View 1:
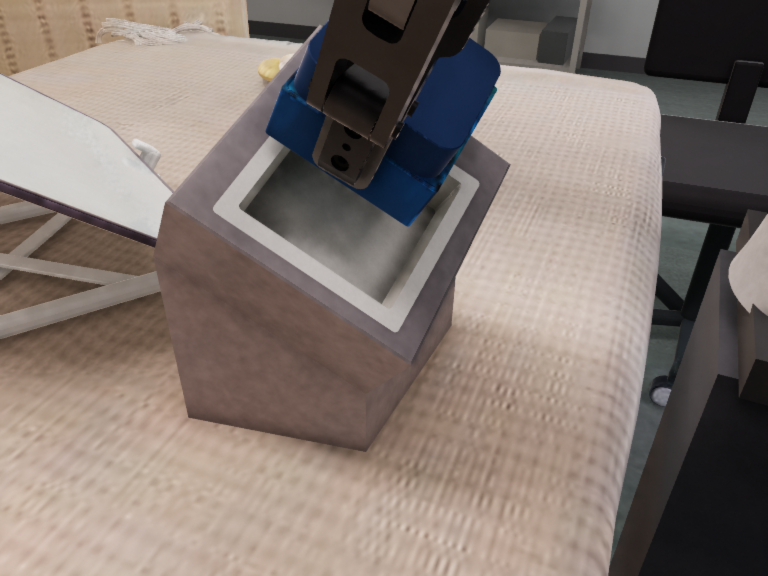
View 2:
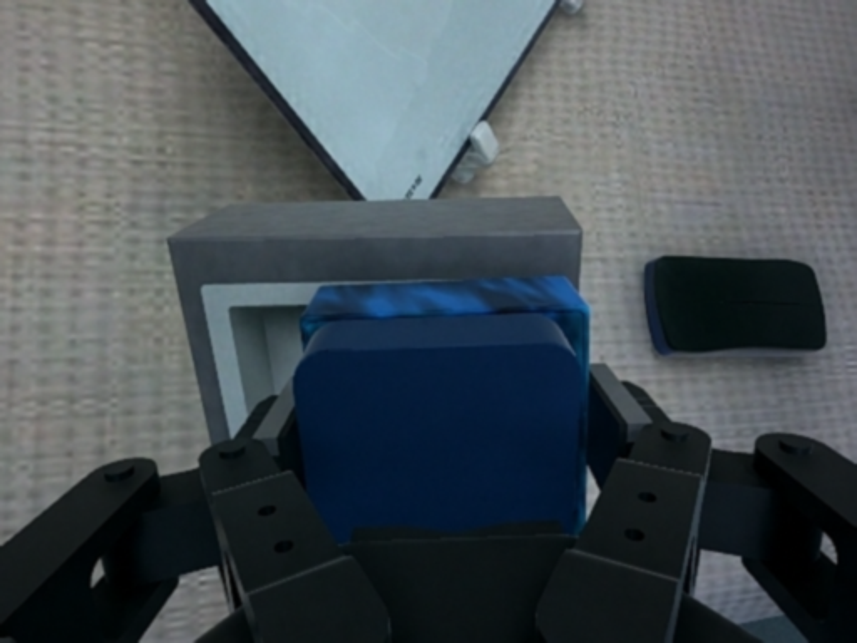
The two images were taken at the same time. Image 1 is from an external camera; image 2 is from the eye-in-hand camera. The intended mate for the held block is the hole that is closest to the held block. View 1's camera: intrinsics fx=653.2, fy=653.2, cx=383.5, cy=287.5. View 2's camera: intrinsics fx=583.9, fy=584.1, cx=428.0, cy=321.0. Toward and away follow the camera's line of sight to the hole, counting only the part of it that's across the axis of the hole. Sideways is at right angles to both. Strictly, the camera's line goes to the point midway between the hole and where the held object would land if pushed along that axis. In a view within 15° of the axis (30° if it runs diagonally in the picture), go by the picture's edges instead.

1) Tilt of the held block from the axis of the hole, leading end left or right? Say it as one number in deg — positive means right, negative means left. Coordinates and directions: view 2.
-4

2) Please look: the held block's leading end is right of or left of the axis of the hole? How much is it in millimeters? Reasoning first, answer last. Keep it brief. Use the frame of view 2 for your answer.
Leading end at (449,391), hole at (360,409)
Gap along the axis ≈ 5.2 mm
Pushed straight in, it lands at (450,382)
Its miss has a component of 82.1 px right
Scale that way ≈ 3.43 px/mm
Offset = 82.1 / 3.43 = 23.9 mm
Answer: 23.9 mm right

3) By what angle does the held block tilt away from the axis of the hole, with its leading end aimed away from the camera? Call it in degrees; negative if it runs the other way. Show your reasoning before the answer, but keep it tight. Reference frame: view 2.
If it were straight, the held block would be seen about 30° from end-on
It's seen about 27° from end-on
Its rear end leans 30 - 27 = 3° toward the camera, so its leading end points away from the camera
Answer: 3

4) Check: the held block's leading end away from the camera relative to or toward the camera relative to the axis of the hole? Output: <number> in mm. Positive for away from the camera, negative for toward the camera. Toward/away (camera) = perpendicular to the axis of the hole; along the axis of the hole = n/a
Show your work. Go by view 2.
View 2: leading end at (449,391), hole at (360,409)
View 1: leading end at (374,128), hole at (359,194)
Let g be the gap along the axis, d the offset away from view 2's camera, and s the offset to the right in view 2
s ≈ 24.0 mm
In view 2 it looks -12.4 mm out along the axis: 0.55 g + 0.83 d - 0.1 s = -12.4
In view 1 it looks 24.3 mm out along the axis: 0.6 g - 0.15 d + 0.79 s = 24.3
Solving: g = 5.1 mm, d = -15.4 mm
Answer: -15.4

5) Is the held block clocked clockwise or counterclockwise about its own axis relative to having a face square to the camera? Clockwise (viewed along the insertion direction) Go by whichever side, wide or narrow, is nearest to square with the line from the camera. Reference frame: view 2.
Clockwise
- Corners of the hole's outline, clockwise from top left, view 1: (328,88), (461,184), (393,312), (236,206)
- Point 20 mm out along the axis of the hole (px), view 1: (379,167)
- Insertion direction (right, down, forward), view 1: [-0.39, 0.36, 0.85]
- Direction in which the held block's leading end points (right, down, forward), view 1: [-0.38, 0.44, 0.81]
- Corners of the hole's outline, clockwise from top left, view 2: (227,304), (476,302), (477,501), (262,497)
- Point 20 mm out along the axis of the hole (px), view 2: (347,448)
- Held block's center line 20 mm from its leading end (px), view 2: (452,428)
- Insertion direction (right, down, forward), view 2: [0.07, -0.39, 0.92]
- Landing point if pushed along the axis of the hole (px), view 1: (370,136)
